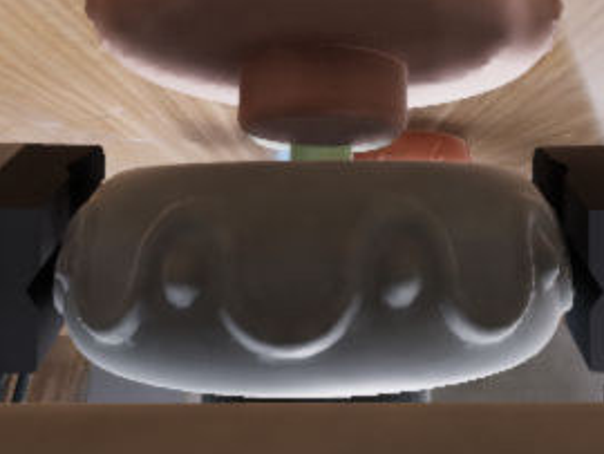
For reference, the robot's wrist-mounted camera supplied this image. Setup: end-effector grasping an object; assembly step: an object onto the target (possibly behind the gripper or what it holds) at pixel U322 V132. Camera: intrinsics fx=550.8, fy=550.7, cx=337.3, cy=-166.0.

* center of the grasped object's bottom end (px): [318, 169]
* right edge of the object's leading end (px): [516, 168]
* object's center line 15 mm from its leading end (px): [316, 312]
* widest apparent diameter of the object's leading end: 418 px
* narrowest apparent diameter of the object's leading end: 19 px
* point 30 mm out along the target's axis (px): [314, 420]
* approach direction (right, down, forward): [0.01, -0.78, 0.63]
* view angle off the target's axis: 80°
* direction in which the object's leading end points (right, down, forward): [-0.01, -0.83, 0.55]
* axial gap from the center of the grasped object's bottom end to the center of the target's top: 5 mm
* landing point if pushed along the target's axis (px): [319, 126]
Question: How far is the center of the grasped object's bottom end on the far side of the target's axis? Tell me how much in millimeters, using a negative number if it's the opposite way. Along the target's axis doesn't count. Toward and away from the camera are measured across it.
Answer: -5
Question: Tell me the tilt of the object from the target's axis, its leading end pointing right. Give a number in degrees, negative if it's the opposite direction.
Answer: -1
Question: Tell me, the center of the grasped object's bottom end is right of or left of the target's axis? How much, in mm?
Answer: 0 mm
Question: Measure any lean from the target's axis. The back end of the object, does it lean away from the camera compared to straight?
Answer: Yes
